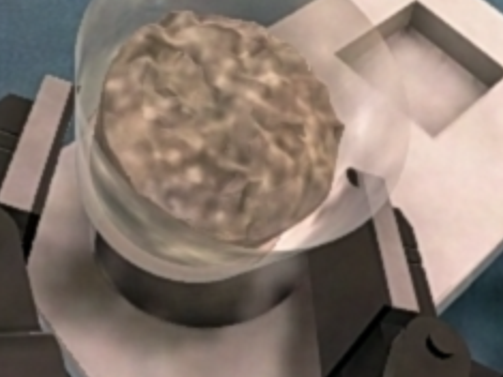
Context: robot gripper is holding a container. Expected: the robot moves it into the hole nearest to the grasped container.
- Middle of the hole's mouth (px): (204,221)
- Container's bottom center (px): (186,175)
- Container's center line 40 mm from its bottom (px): (253,78)
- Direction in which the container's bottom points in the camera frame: [-0.28, 0.52, 0.80]
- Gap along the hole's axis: 13 mm
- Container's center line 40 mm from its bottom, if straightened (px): (188,45)

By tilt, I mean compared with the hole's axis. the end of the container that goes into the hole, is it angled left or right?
left

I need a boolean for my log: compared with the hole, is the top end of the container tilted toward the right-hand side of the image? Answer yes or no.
yes

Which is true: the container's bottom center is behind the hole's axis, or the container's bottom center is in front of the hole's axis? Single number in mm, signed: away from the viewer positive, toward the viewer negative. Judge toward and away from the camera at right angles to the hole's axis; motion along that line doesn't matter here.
4

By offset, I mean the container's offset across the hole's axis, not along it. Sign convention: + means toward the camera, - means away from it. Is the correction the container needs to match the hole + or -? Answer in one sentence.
The correction is +.

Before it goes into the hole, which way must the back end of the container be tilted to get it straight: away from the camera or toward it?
The back end must be tilted 8° away from the camera.

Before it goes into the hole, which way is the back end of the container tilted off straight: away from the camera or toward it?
The back end is tilted 8° toward the camera.
